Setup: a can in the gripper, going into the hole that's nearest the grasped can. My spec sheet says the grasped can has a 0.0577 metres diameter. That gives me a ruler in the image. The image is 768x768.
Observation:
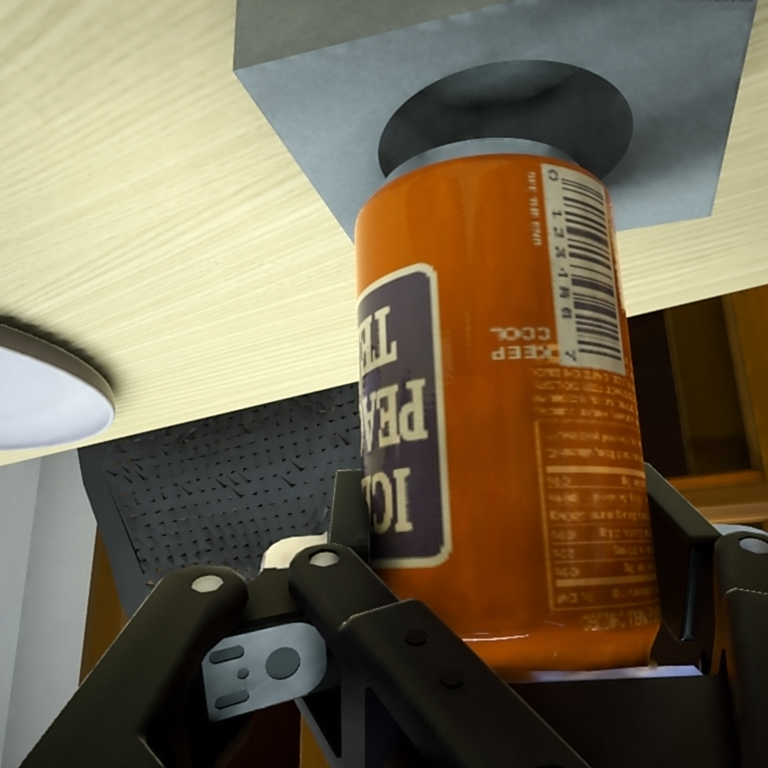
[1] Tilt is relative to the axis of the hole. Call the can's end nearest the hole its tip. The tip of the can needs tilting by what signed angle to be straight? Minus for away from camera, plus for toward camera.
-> -5°

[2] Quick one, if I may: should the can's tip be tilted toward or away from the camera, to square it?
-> Away

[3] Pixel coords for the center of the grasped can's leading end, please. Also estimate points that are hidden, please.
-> [478, 192]

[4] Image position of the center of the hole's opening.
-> [502, 151]

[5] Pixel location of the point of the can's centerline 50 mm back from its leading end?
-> [493, 404]

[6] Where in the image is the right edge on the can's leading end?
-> [584, 179]

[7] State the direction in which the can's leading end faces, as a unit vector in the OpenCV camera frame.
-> [-0.04, -0.97, 0.23]

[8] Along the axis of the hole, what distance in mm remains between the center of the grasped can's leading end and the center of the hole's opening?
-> 10.8 mm

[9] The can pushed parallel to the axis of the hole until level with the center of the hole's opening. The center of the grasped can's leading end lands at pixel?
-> [476, 152]

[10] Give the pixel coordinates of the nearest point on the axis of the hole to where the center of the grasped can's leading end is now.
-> [506, 191]

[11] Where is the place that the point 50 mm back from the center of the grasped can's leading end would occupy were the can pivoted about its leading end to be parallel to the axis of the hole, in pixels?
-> [493, 399]

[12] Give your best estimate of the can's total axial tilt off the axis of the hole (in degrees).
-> 5 degrees
